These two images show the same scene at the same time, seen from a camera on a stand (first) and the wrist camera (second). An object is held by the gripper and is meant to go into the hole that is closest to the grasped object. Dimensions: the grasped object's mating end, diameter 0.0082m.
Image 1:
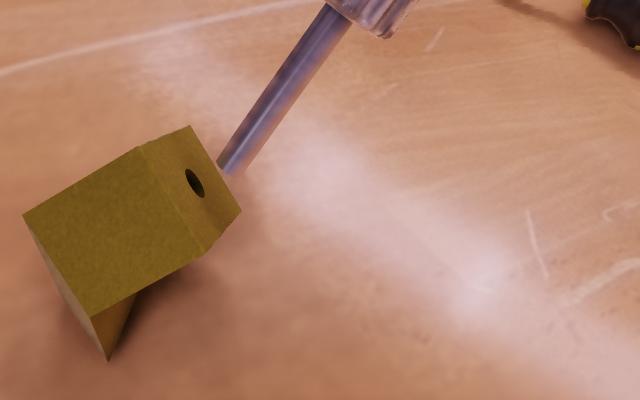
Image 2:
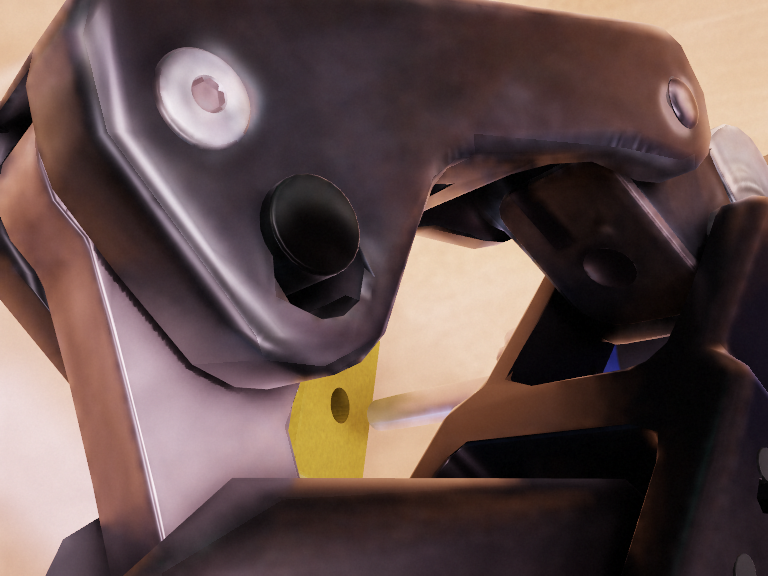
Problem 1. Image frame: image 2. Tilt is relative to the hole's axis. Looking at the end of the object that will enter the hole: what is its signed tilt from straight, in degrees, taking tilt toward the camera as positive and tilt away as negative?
-24°
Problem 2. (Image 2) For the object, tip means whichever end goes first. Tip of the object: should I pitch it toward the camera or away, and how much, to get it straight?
Toward, 24°
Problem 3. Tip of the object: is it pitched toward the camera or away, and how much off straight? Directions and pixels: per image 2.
Away, 24°
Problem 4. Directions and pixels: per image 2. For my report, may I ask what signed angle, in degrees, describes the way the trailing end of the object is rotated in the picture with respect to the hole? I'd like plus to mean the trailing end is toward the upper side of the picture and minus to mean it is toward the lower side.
+4°
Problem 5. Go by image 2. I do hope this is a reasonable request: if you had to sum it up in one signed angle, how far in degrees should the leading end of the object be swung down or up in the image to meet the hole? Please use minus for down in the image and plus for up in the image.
+4°
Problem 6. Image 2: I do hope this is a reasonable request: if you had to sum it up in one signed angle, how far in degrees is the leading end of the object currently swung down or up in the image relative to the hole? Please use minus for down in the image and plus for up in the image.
-4°
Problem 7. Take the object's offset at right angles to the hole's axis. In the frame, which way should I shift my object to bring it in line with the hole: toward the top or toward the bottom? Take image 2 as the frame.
top
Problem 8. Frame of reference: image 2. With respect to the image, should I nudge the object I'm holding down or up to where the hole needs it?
up
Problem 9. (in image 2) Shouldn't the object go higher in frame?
Yes
